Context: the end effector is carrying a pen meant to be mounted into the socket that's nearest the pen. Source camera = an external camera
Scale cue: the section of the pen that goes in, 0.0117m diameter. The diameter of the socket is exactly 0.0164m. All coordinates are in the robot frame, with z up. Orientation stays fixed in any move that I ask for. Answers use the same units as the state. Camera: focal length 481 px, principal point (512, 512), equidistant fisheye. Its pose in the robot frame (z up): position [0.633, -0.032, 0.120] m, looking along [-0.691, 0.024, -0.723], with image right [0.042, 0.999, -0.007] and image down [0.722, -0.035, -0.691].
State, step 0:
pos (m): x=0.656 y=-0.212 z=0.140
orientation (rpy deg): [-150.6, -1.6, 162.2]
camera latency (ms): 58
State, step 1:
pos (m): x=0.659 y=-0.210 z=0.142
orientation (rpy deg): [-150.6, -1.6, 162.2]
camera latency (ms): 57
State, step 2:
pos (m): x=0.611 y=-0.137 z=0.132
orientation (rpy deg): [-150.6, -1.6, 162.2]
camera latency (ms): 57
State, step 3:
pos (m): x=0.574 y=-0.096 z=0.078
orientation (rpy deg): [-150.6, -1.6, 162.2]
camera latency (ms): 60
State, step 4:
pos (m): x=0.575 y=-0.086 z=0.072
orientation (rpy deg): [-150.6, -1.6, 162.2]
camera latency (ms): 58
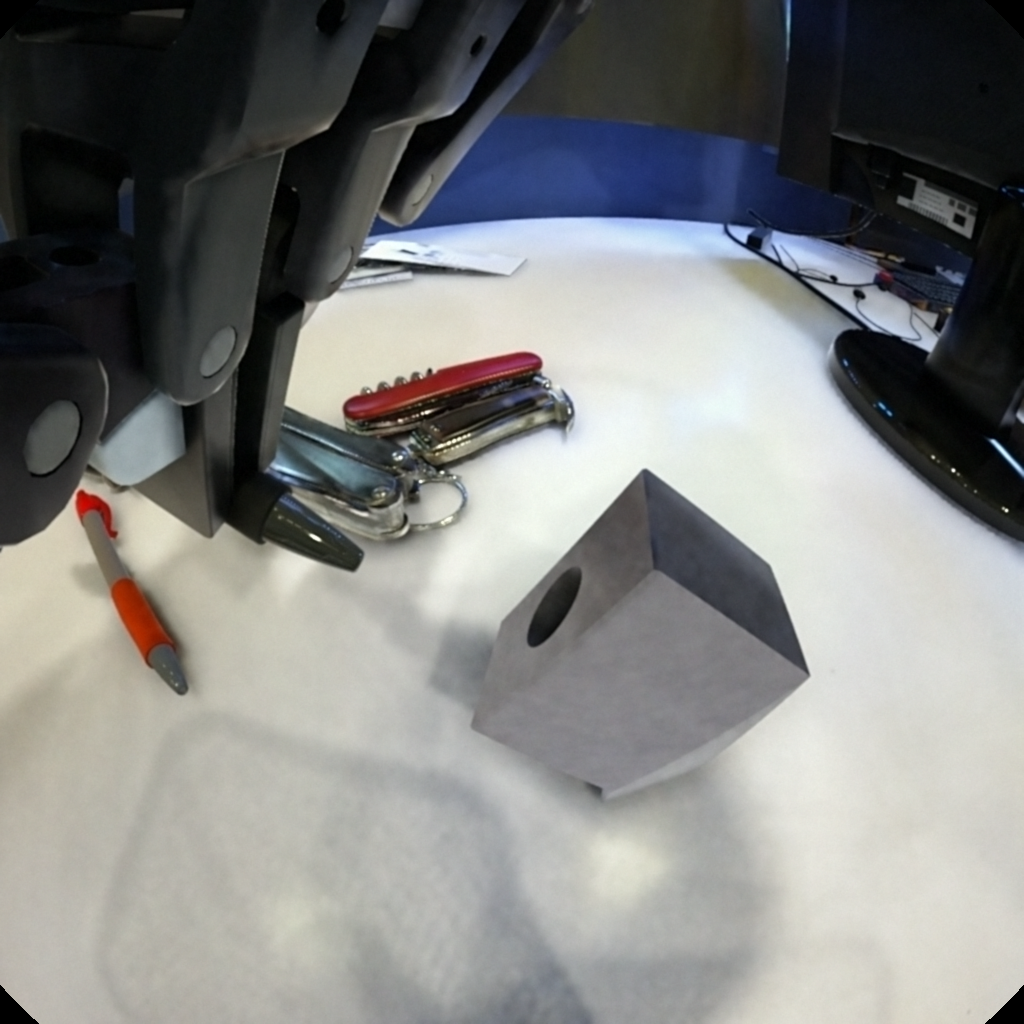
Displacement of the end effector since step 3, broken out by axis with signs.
x=0.001 y=0.010 z=-0.006
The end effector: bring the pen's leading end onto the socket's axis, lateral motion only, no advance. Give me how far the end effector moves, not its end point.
x=-0.006 y=0.007 z=0.007
